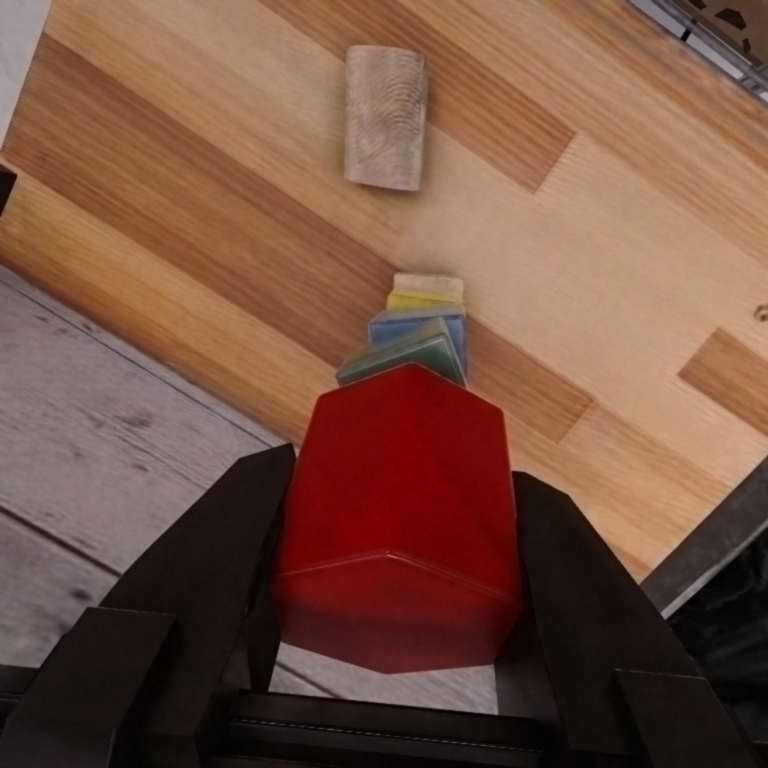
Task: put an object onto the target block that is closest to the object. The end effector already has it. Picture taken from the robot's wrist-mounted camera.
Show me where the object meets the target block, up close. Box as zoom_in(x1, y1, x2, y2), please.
zoom_in(140, 260, 600, 720)
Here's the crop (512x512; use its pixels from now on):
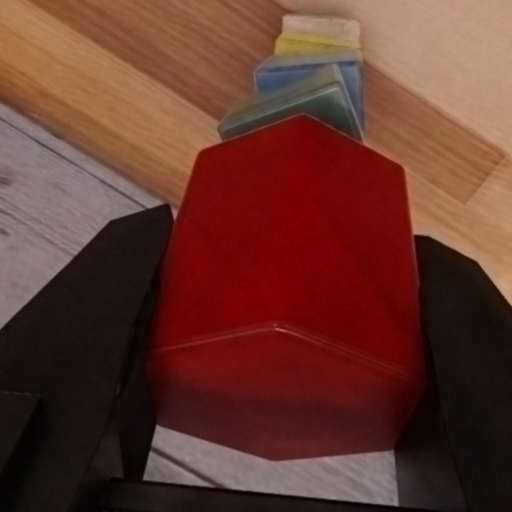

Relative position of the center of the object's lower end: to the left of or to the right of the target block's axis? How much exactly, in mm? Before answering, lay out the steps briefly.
Leading end at (297,197), target block at (300,163)
Gap along the axis ≈ 15.9 mm
Pushed straight on, it lands at (298,170)
Its miss has a component of 0.9 px to the left
Scale that way ≈ 4.47 px/mm
Offset = 0.9 / 4.47 = 0.2 mm
Answer: 0.2 mm left

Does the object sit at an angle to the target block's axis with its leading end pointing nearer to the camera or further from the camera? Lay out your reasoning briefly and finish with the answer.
If it were straight, the object would be seen about 22° from end-on
It's seen about 47° from end-on
Its tail end leans 47 - 22 = 25° further from the camera, so its leading end points nearer to the camera
Answer: Nearer

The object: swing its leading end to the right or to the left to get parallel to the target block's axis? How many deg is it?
0 degrees

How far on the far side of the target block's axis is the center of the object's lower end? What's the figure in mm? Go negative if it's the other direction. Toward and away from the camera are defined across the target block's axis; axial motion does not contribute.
+1.7

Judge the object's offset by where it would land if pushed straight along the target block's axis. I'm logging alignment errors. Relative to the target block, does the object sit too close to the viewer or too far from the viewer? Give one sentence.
It sits too far from the viewer.
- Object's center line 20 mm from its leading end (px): (292,286)
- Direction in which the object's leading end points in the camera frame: [0.08, -0.65, 0.76]
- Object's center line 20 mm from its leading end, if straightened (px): (295,245)
